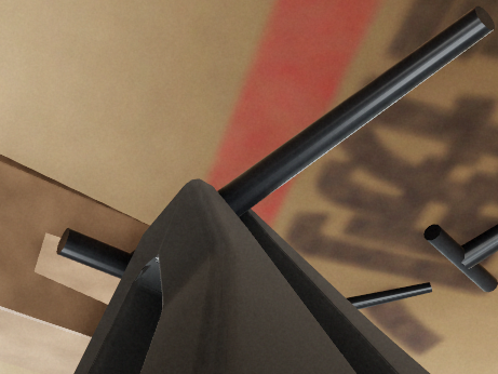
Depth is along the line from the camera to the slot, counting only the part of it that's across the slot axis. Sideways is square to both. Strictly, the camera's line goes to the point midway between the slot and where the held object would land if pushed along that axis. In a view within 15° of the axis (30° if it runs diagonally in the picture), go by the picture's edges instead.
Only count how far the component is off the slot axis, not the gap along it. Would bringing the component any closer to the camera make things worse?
No

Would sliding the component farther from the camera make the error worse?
Yes
